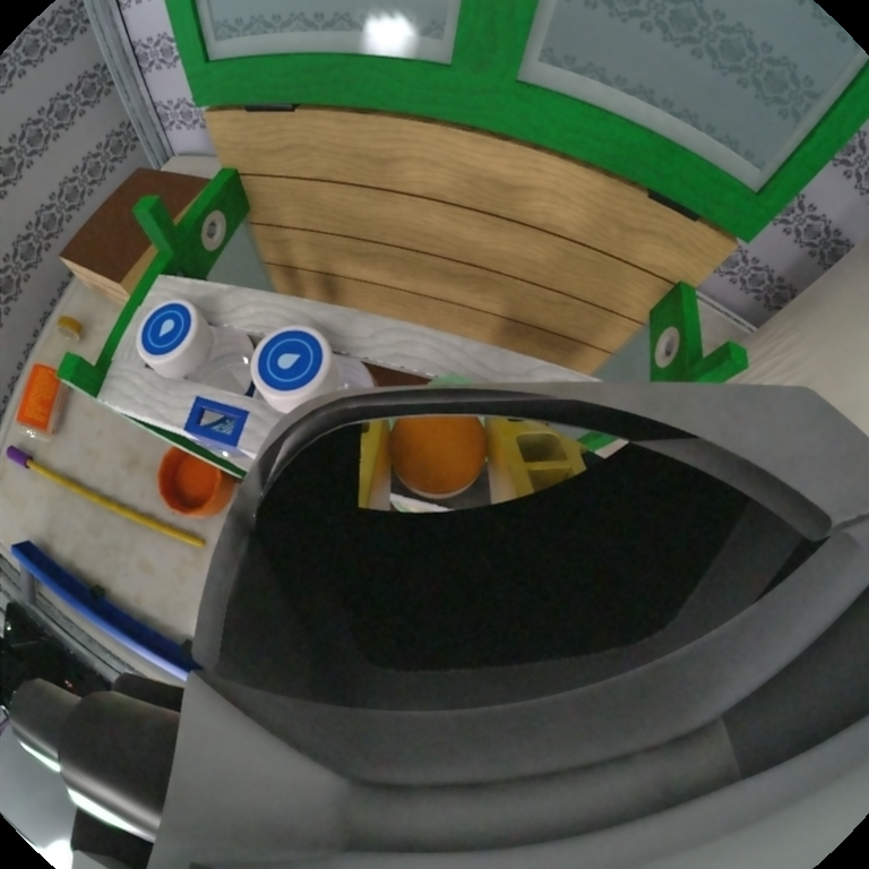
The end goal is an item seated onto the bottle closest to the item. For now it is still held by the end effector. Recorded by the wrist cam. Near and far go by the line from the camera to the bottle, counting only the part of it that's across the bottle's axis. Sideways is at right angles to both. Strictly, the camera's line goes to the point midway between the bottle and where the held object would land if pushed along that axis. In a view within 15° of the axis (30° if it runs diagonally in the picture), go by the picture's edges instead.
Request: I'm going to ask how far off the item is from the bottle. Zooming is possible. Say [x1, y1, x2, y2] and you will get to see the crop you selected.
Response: [290, 350, 540, 600]
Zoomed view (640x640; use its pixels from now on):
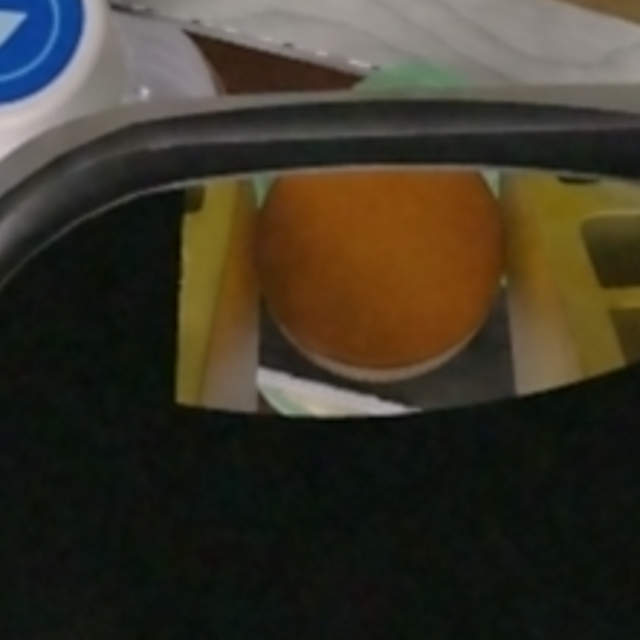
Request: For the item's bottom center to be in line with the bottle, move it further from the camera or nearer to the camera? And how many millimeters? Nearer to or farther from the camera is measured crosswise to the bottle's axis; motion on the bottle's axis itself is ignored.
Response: Further, 17.7 mm
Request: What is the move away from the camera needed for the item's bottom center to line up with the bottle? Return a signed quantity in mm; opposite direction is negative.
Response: 17.7
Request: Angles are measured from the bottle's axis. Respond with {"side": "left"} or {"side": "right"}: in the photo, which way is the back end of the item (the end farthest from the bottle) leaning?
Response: {"side": "left"}
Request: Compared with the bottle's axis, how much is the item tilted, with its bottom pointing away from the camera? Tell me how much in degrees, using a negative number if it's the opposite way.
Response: 4
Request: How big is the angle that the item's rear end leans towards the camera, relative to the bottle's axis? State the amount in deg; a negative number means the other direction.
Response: 4
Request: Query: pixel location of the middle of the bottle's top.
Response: (420,147)
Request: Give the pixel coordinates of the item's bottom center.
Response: (379,262)
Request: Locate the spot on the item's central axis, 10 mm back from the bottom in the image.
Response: (380,245)
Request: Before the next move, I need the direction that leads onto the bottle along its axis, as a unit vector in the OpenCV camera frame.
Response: [-0.10, 0.27, 0.96]
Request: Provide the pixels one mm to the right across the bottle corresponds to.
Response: 7.4
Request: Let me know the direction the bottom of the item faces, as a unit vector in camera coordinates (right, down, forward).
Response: [0.00, 0.23, 0.97]
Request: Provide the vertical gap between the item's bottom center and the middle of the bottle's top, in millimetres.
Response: 3.4 mm
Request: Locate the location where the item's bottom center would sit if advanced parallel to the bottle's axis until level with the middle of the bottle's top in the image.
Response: (376,268)
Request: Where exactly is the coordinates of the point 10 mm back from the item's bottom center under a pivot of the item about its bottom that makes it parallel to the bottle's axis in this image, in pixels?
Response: (388,242)
